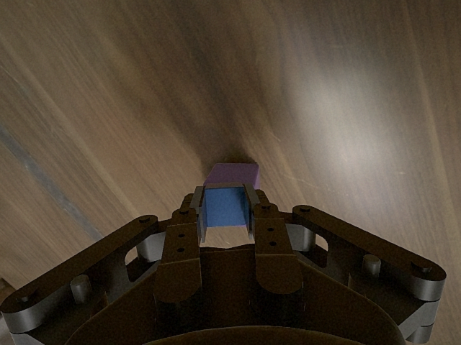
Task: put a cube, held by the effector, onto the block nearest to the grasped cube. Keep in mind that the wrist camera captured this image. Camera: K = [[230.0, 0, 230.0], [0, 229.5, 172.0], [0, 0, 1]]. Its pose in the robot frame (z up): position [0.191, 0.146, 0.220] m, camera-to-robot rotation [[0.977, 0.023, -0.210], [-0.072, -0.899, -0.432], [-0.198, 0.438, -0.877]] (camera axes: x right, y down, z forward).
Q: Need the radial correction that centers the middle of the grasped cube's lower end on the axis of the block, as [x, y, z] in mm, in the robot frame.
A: [0.5, -13.4, 0.0]
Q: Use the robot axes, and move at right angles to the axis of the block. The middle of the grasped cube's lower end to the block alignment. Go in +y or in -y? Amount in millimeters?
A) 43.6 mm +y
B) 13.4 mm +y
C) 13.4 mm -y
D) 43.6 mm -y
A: C
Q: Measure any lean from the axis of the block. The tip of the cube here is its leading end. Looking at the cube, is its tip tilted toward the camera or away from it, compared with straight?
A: away
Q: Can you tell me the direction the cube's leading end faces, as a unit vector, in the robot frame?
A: [-0.25, -0.35, -0.90]
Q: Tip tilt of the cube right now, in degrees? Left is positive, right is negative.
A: +6°
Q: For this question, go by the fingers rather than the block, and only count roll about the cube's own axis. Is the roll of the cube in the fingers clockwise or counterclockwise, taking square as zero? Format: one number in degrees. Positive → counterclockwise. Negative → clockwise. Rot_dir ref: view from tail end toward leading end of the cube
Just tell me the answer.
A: 0
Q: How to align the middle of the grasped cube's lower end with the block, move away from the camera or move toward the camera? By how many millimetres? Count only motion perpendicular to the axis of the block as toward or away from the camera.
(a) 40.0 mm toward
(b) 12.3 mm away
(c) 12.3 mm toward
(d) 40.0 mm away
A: b
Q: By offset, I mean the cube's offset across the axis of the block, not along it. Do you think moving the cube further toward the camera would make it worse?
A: Yes
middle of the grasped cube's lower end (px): x=224, y=199
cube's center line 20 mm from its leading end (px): x=225, y=205
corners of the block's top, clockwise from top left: x=202, y=183, x=254, y=185, x=255, y=228, x=208, y=225
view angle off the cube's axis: 12°
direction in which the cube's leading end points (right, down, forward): [-0.04, -0.09, 1.00]
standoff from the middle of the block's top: 9.8 mm
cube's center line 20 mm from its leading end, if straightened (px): x=218, y=215
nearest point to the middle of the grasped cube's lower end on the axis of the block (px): x=226, y=214
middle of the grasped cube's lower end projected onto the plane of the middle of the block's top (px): x=227, y=192
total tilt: 25°
